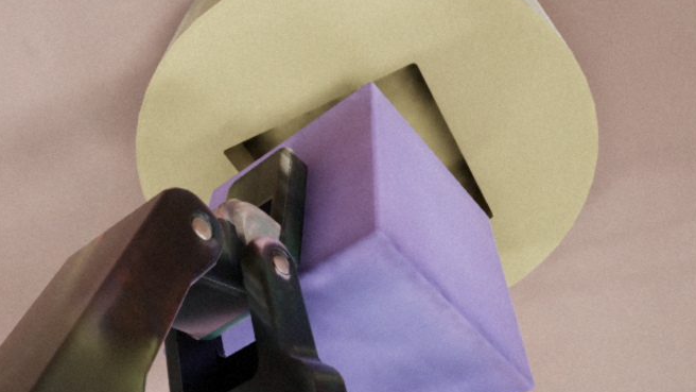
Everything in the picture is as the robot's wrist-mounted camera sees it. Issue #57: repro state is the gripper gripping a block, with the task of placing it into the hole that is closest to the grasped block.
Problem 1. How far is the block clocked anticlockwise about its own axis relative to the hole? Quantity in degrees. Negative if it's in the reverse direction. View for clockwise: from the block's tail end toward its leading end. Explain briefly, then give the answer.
Across its leading end, its midline runs from (277, 248) to (434, 152)
Matched to the hole, that would run from (266, 237) to (444, 166)
So it's rolled about 11° anticlockwise
So: +11
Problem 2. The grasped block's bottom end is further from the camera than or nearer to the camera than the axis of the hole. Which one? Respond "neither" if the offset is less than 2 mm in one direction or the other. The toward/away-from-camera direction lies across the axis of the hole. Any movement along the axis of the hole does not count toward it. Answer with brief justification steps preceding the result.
Leading end at (350, 203), hole at (362, 185)
Gap along the axis ≈ 13.0 mm
Pushed straight in, it lands at (350, 177)
Its miss has a component of 7.6 px nearer to the camera
Scale that way ≈ 2.43 px/mm
Offset = 7.6 / 2.43 = 3.1 mm
So: Nearer
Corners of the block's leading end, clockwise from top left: (211, 190), (371, 78), (489, 216), (335, 298)
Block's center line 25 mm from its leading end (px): (350, 261)
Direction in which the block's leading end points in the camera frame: [0.05, -0.58, 0.81]
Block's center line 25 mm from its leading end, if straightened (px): (351, 262)
